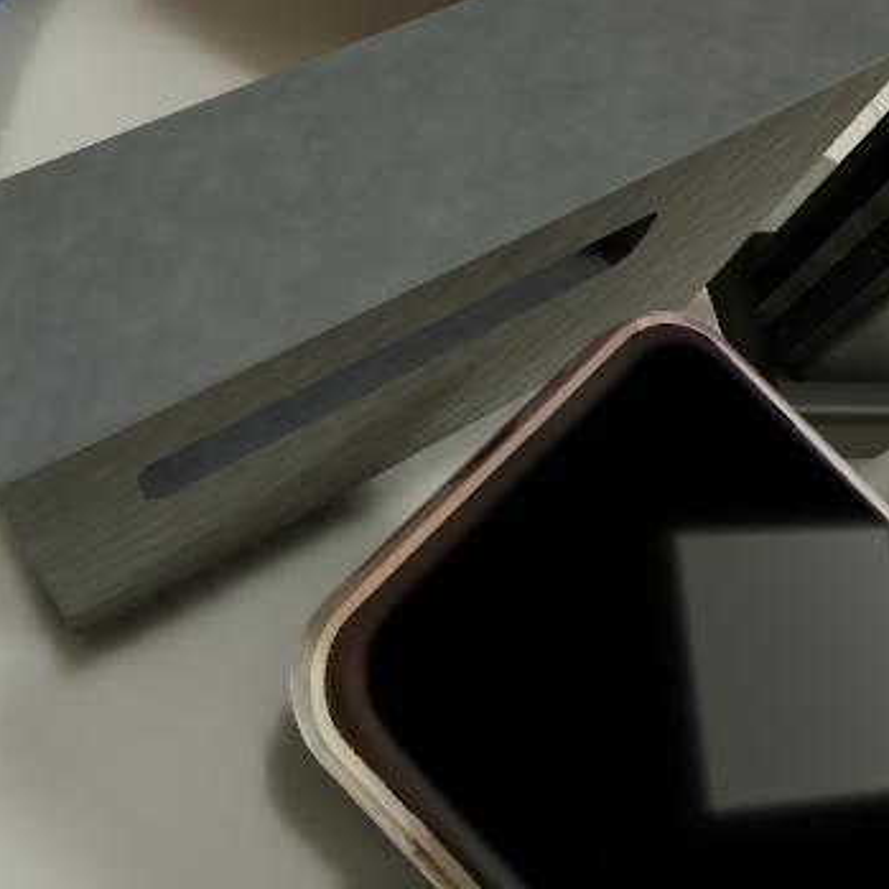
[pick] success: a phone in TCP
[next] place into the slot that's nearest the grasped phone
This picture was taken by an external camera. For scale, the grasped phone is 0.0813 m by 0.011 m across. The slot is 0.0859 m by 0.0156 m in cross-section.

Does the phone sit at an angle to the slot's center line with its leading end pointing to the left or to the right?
left
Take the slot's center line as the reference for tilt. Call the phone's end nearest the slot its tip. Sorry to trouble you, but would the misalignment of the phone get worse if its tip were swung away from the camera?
No
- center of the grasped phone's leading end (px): (468, 458)
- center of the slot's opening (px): (415, 351)
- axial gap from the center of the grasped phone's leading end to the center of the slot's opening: 17.1 mm
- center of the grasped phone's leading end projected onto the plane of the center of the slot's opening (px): (400, 356)
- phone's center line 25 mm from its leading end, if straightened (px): (578, 624)
